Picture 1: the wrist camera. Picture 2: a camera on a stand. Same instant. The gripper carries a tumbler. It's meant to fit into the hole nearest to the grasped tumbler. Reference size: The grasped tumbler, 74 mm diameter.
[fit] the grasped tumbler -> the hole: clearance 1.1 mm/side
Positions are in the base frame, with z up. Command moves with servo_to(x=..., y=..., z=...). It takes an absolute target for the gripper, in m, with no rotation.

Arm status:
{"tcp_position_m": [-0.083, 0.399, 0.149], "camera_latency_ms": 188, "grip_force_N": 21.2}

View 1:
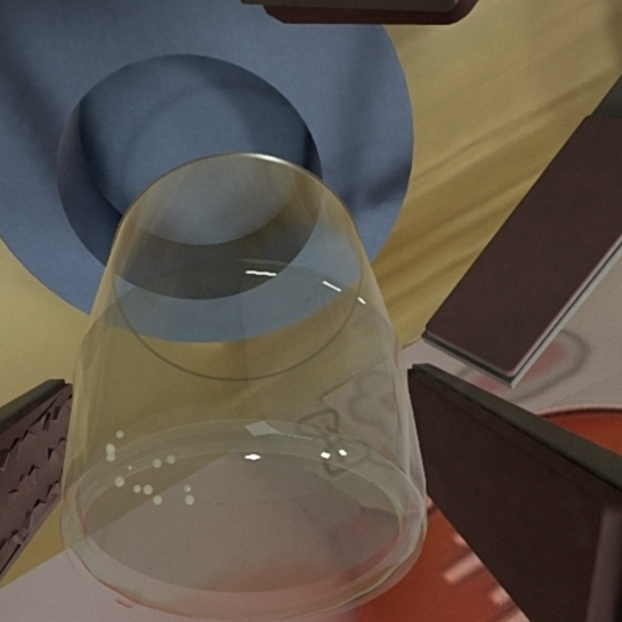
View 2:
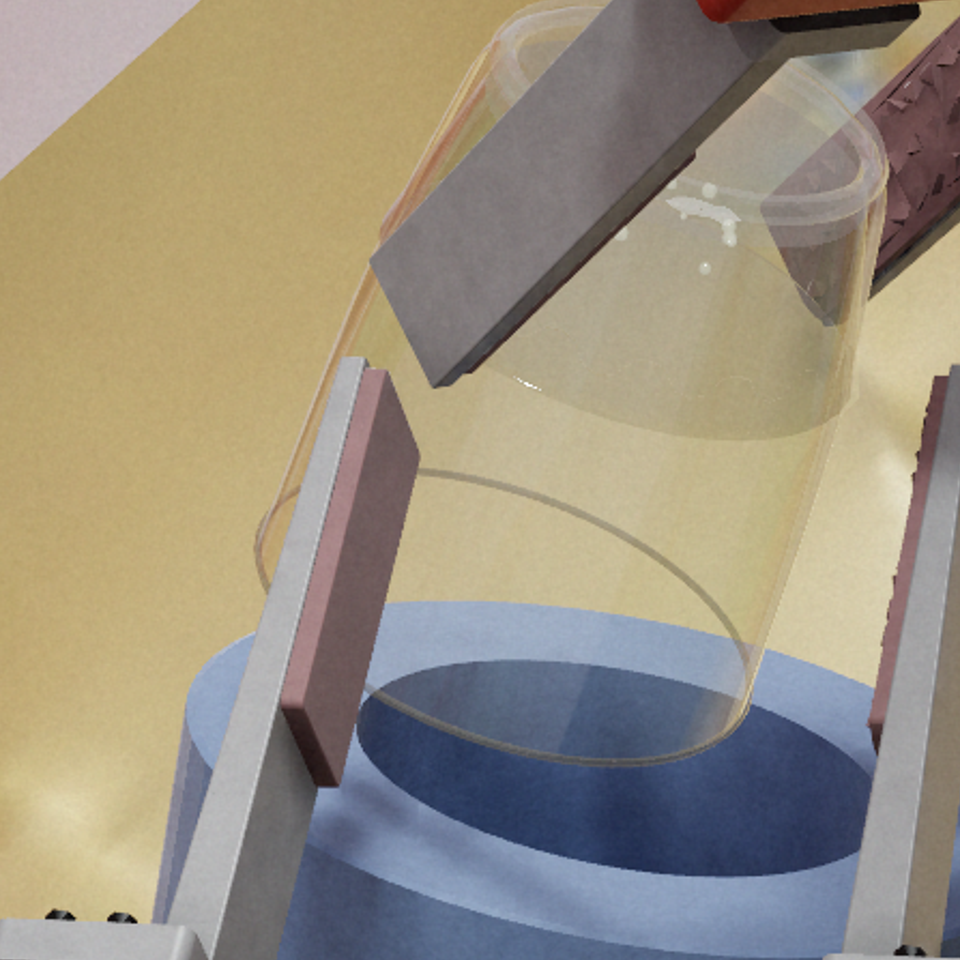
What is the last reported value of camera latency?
188 ms
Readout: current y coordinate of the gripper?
0.399
